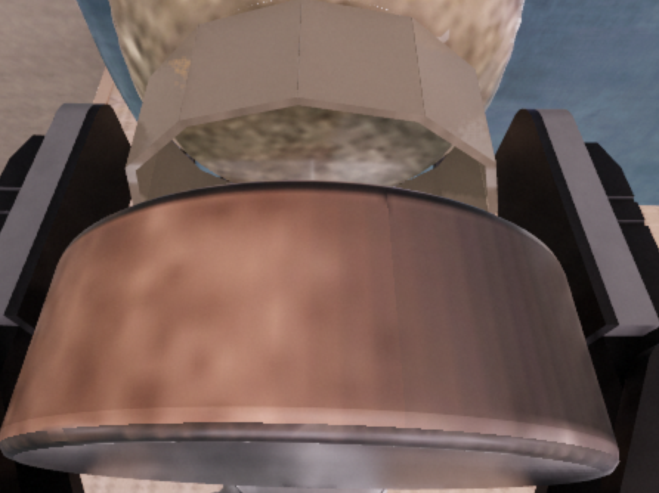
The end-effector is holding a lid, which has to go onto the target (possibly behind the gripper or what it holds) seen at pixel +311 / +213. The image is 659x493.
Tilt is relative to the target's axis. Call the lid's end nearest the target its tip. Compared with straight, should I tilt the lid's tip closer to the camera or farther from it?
Closer to the camera.

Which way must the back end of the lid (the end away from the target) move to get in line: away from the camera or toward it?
Away from the camera

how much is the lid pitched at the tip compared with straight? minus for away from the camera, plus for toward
-3.2°

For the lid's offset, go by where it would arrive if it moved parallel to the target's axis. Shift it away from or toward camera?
Away
